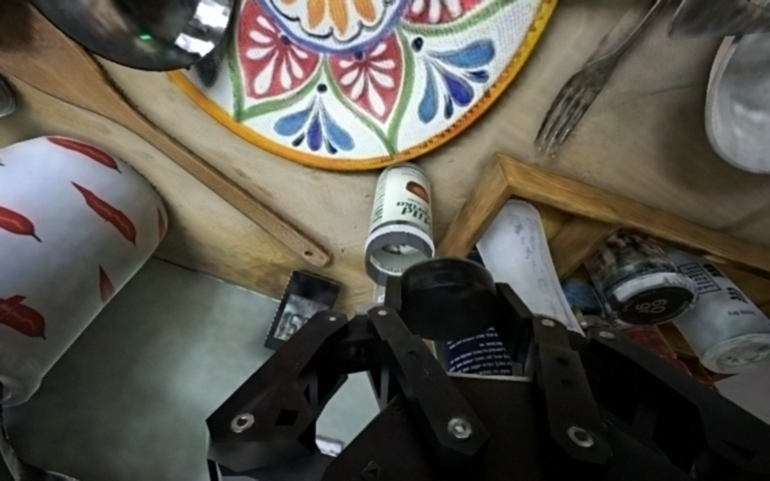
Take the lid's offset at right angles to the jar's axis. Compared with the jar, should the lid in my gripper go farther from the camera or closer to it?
It should go farther from the camera.
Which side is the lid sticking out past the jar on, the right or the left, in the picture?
right
